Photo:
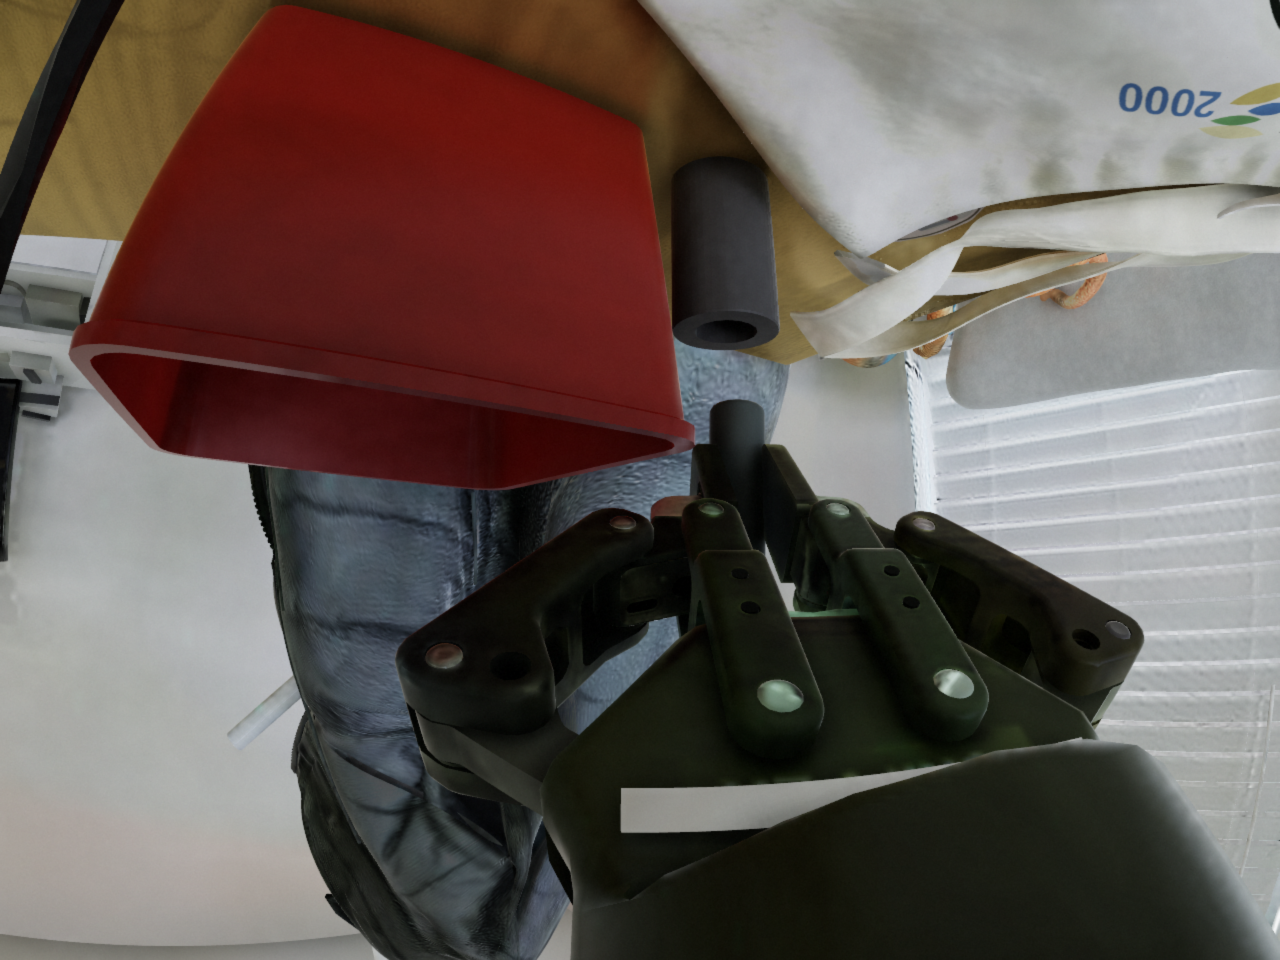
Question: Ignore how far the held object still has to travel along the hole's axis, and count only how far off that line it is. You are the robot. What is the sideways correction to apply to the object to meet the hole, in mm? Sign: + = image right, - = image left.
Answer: -2.6 mm
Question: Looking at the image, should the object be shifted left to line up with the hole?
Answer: Yes
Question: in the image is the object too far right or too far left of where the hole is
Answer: too far right
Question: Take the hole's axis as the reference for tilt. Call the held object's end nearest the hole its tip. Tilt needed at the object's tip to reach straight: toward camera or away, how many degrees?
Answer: Toward, 6°
